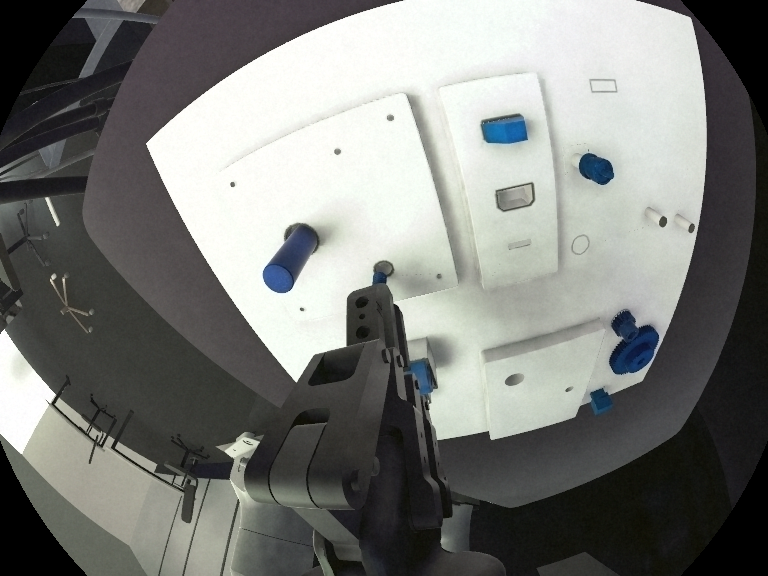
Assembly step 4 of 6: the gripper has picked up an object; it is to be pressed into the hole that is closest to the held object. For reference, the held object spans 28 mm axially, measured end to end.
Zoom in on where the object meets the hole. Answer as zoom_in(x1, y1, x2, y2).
zoom_in(320, 210, 420, 310)
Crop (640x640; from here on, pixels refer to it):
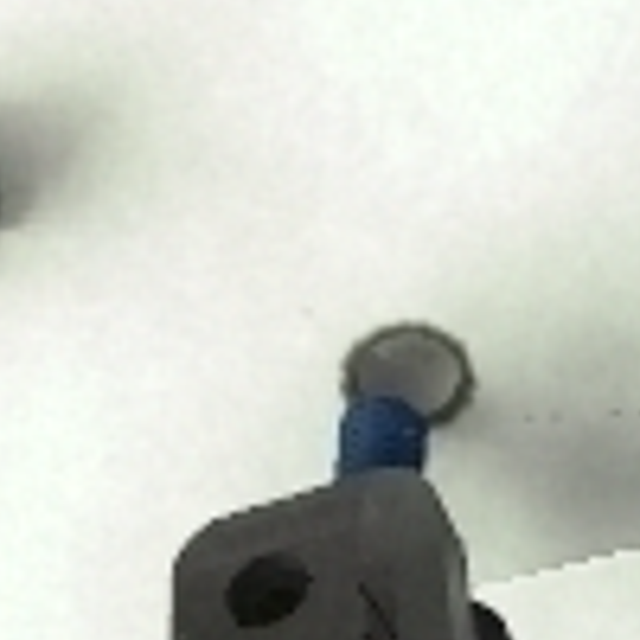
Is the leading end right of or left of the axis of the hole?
left
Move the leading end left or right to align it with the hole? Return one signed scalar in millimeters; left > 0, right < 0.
-1.7
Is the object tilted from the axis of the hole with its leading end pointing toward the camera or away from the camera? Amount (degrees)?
Hard to tell from this view: probably between 28 deg toward and 3 deg away. A closer look or another angle would help.
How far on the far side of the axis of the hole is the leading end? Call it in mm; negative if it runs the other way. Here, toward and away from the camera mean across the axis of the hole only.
3.2
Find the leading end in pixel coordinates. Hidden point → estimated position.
(384, 423)
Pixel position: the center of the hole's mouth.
(407, 381)
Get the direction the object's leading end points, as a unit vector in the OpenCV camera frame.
[0.06, -0.77, 0.64]
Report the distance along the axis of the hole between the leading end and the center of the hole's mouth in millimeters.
2.3 mm
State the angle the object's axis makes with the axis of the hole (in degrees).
15 deg
